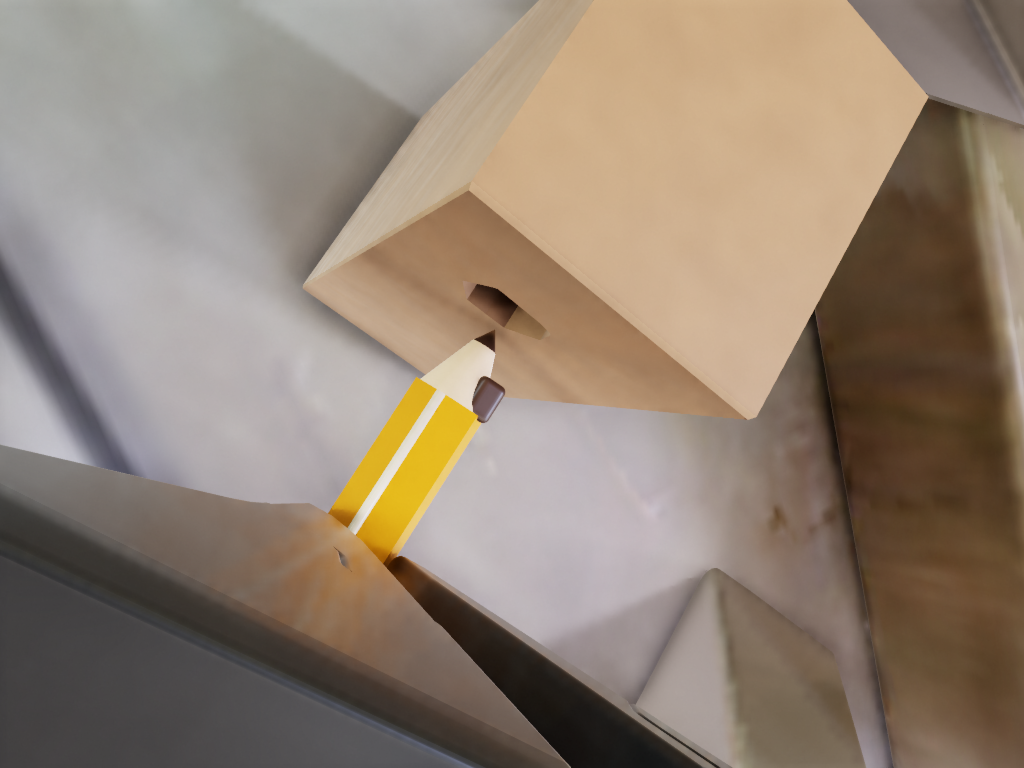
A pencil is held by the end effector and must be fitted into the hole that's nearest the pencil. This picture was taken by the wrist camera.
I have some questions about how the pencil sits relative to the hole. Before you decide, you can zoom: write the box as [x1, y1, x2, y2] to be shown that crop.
[270, 230, 720, 680]
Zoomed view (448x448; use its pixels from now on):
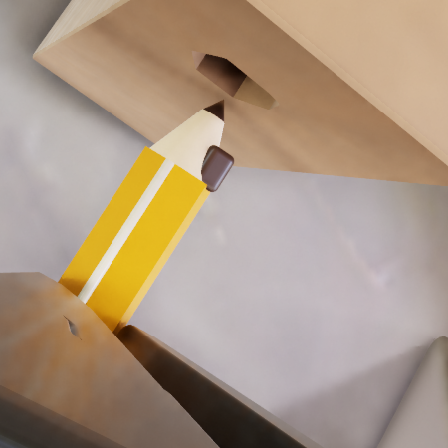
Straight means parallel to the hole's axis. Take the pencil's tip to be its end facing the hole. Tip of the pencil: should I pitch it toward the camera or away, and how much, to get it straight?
Away, 6.9°
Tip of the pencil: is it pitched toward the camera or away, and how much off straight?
Toward, 6.9°
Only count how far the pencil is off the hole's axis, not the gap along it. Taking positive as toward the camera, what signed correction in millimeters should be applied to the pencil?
+8.7 mm
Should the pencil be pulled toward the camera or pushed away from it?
pulled
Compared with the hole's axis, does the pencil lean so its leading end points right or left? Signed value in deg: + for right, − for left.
+0.2
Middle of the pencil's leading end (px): [224, 99]
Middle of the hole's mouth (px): [232, 80]
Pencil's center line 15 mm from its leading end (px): [157, 203]
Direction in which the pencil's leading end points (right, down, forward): [0.53, -0.84, 0.09]
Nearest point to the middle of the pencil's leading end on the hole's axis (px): [232, 81]
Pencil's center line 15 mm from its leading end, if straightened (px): [157, 203]
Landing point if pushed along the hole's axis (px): [224, 98]
